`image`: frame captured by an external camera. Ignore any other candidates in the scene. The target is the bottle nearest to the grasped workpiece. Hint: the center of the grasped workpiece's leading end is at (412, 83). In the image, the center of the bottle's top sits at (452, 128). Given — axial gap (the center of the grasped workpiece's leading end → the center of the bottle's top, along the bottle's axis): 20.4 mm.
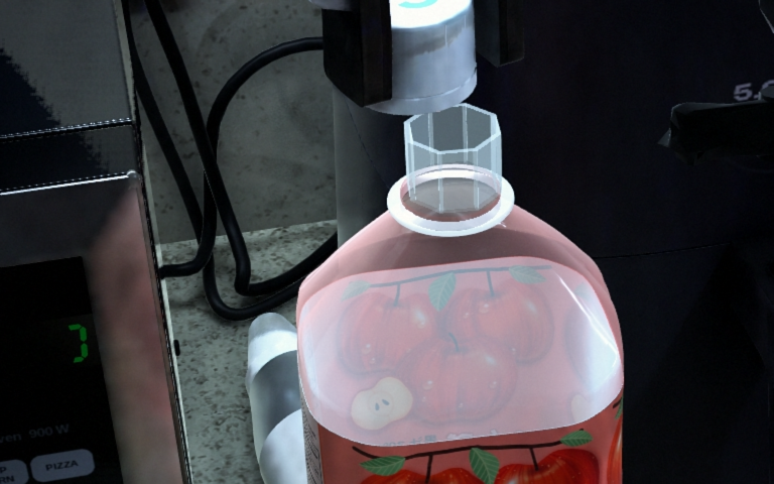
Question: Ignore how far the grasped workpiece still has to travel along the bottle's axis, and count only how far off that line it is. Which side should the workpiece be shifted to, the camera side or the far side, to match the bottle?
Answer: The far side, 12 mm.

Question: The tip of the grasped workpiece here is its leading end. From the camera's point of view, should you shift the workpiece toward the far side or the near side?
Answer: The far side
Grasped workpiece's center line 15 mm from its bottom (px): (410, 27)
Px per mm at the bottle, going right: 4.0
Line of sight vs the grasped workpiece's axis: 60.0°
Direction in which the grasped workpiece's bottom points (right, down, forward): [0.04, 0.82, 0.57]
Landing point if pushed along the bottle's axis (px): (415, 155)
